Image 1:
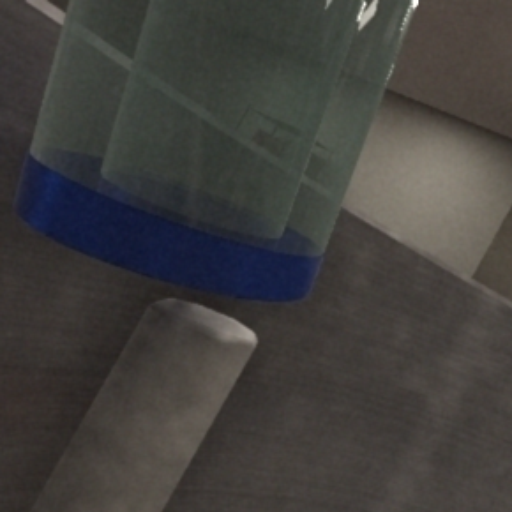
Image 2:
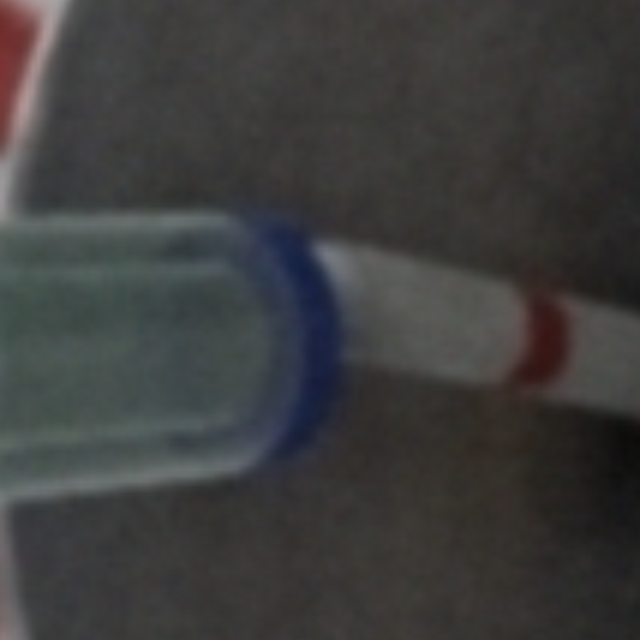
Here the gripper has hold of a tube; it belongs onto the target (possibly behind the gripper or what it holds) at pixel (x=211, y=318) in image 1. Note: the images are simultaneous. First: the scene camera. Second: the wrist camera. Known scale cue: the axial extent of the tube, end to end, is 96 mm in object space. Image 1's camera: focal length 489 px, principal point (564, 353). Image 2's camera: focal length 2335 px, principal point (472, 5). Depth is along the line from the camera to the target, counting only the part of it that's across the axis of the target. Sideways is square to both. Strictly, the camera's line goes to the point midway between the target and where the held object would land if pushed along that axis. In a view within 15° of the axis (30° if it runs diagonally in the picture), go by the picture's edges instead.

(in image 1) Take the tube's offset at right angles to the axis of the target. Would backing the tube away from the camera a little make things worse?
No
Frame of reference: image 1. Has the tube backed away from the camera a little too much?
No
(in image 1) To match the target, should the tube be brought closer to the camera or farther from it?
Farther
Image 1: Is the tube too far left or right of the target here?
left
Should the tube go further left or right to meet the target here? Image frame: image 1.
right
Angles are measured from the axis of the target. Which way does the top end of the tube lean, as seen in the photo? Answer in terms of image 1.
Left
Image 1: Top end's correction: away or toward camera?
away
